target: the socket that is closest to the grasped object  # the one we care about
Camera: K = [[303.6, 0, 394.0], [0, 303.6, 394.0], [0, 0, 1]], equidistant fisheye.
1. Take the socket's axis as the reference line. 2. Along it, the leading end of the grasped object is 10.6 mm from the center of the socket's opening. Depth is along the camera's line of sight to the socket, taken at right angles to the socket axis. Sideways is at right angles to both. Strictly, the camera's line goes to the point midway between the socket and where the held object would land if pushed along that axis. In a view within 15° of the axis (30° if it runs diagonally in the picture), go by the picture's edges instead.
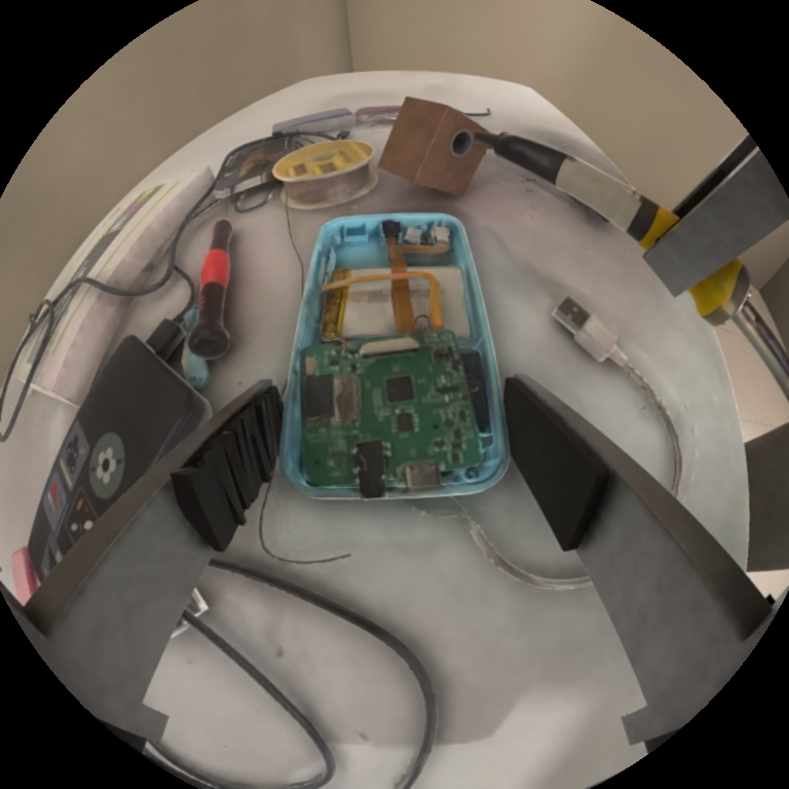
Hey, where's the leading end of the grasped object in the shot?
(477, 135)

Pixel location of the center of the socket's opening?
(461, 143)

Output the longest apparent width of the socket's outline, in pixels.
25

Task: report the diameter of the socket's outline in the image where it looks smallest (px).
17

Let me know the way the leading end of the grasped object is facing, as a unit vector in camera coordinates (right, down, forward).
[-0.71, -0.63, 0.31]

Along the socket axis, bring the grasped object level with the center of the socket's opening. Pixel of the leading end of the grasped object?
(461, 129)

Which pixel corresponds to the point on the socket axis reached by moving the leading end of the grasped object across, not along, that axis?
(477, 149)

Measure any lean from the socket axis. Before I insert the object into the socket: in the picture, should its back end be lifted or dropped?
Dropped

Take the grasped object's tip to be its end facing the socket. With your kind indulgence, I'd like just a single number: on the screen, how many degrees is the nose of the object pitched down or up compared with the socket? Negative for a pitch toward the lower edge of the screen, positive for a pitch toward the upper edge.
-2.8°

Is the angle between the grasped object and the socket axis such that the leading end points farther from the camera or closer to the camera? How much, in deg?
5.8° closer

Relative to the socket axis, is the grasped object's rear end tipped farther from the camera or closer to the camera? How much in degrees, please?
5.8° farther

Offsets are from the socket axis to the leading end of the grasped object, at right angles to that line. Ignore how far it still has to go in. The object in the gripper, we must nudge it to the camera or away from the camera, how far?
Away from the camera, 4.6 mm.

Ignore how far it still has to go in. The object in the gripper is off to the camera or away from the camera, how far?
To the camera, 4.6 mm.
